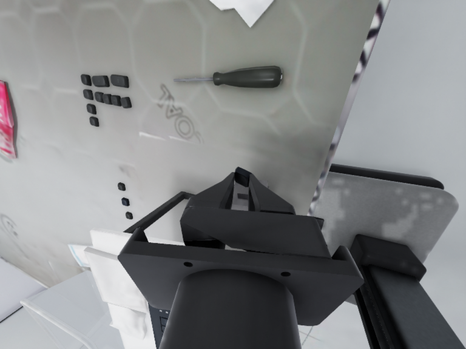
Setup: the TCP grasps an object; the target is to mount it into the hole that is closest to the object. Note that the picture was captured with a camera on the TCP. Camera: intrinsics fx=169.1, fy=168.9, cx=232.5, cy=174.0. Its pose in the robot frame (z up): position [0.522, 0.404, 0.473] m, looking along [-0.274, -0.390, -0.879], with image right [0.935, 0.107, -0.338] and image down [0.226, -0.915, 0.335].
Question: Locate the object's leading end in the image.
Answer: x=242, y=183

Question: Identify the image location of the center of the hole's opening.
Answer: x=244, y=196

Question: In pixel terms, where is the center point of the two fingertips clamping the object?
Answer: x=241, y=178

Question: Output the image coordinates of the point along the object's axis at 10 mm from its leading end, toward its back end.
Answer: x=242, y=177

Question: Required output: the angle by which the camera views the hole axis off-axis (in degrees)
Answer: 30

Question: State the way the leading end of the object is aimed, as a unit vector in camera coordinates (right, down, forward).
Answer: [-0.01, 0.66, 0.75]

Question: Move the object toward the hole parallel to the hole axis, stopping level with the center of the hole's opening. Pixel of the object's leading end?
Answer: x=243, y=196

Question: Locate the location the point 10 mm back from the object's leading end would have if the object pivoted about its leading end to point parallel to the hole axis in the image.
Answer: x=241, y=177

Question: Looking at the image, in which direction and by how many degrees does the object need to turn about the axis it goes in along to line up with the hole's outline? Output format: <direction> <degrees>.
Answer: counterclockwise 23

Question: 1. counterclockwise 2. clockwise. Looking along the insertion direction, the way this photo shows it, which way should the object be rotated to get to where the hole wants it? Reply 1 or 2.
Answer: 1

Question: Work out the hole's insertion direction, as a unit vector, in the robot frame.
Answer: [0.00, -0.86, -0.52]

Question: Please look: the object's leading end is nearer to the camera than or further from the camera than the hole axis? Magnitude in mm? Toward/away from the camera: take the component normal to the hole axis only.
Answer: 0.0 mm

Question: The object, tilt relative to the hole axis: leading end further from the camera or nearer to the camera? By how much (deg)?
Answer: 4° nearer

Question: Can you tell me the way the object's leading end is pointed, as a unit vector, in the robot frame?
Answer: [-0.06, -0.90, -0.43]

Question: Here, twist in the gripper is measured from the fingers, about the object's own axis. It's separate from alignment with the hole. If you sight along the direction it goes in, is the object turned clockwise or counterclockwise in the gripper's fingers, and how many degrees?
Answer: Clockwise, 29 degrees

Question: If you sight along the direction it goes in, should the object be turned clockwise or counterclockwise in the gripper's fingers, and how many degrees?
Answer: Counterclockwise, 29 degrees

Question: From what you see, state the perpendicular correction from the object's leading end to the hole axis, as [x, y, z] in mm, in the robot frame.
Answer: [1.7, 0.4, -0.6]

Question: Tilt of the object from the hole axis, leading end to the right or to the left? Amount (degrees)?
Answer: 5° left
